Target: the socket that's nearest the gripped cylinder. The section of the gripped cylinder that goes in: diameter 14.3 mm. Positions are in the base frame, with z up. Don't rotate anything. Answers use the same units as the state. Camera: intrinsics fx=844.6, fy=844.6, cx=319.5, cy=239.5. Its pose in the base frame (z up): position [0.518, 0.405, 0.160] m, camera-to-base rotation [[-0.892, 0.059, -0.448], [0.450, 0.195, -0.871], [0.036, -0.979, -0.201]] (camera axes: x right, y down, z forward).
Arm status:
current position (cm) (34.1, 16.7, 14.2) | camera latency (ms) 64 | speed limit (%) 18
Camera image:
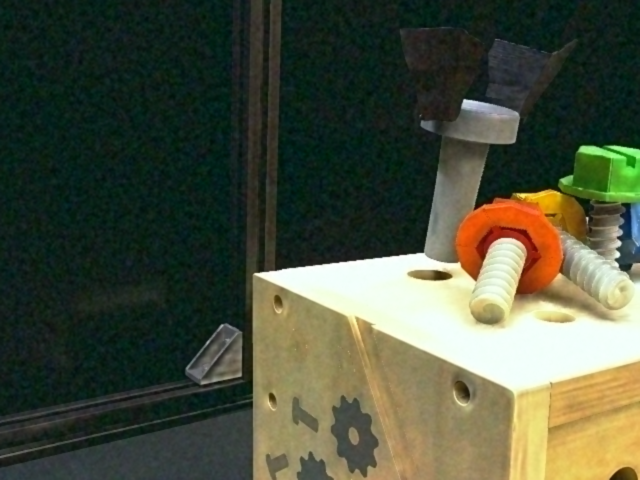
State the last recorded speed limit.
18%
